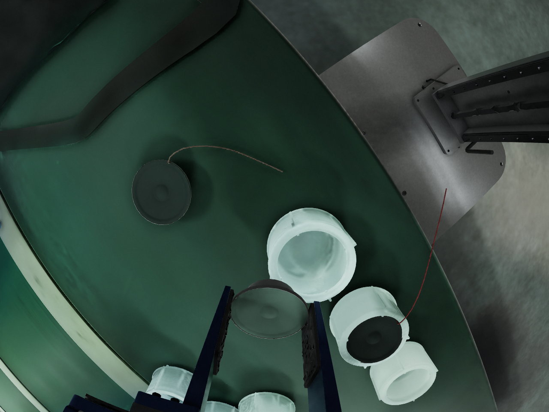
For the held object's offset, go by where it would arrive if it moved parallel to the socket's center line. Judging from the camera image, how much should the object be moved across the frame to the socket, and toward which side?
32 mm toward the right
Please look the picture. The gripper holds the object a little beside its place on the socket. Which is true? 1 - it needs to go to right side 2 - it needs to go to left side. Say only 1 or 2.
1
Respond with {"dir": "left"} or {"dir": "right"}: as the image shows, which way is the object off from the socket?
{"dir": "left"}
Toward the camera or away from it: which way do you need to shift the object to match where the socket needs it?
Toward
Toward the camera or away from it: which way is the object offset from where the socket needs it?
Away
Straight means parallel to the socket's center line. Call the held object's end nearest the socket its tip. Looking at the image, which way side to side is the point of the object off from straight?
Right
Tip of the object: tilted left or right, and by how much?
Right by 3.5°
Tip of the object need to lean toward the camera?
No
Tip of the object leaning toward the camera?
Yes
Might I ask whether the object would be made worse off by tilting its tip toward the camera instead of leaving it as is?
Yes
